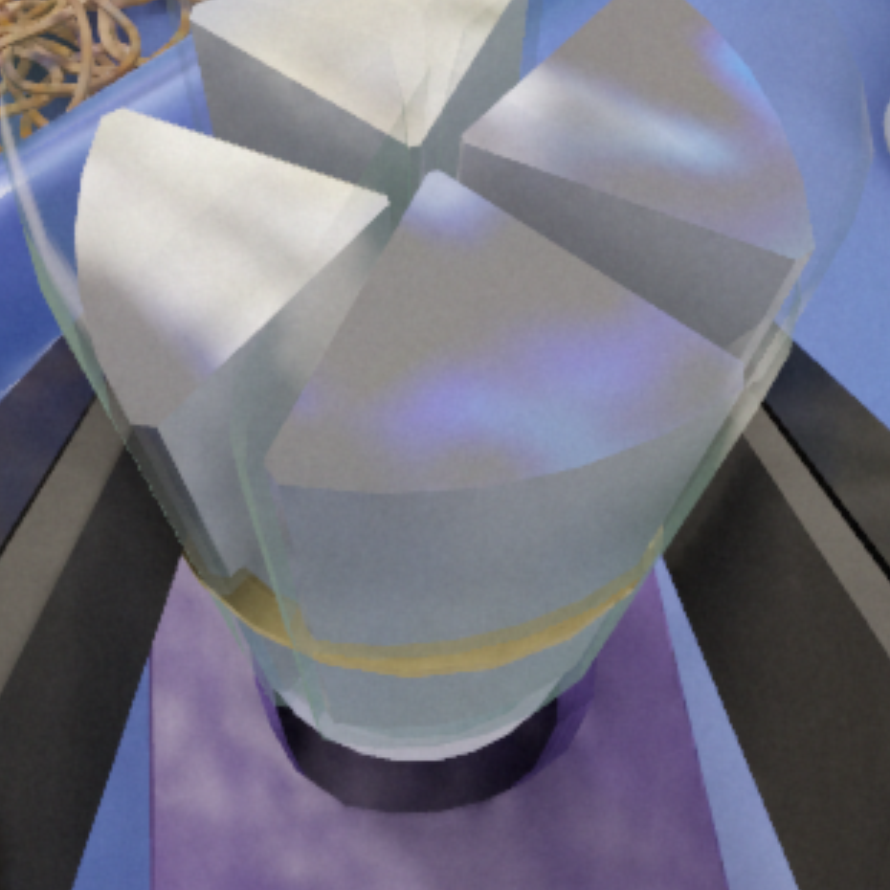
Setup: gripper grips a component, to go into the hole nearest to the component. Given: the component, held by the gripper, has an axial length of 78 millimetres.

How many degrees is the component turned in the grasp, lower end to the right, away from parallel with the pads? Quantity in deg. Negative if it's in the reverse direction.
0
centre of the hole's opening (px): (421, 620)
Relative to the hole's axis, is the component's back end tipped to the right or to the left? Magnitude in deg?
1° left
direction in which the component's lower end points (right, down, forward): [0.01, 0.56, 0.83]
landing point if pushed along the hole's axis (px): (410, 604)
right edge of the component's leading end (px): (578, 586)
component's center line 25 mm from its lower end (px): (415, 492)
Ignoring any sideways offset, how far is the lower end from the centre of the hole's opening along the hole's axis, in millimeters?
Unclear from nearly end-on: about 7 to 21 mm. A look from the side would settle it.
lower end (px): (412, 586)
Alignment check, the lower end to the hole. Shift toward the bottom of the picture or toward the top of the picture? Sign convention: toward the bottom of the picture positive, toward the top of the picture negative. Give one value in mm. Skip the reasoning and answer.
1.8
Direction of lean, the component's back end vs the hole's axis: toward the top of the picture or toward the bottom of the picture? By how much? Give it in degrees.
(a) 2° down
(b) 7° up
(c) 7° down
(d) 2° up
b
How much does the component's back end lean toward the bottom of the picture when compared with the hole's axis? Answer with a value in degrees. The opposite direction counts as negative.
-7
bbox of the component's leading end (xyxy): [247, 439, 578, 763]
